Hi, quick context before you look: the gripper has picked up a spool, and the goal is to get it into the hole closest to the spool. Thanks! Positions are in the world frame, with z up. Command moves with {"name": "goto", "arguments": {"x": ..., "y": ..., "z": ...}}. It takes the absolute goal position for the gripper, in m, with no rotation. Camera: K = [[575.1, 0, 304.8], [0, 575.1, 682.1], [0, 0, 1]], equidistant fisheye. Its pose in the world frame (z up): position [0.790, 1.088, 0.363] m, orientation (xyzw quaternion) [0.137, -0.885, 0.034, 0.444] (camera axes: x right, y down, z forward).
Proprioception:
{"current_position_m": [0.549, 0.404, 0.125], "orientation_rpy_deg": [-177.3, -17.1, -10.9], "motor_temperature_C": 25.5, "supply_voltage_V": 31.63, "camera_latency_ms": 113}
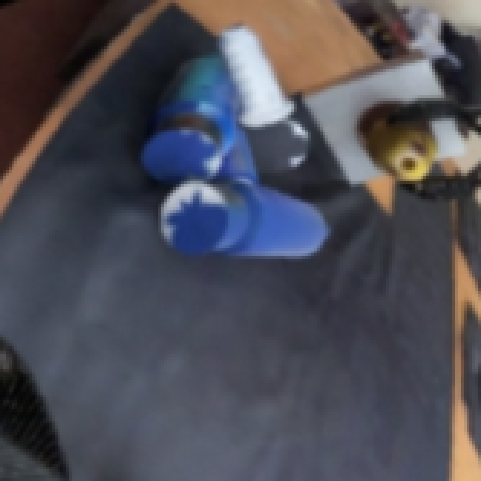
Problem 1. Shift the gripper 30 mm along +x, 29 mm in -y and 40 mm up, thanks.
{"name": "goto", "arguments": {"x": 0.579, "y": 0.375, "z": 0.165}}
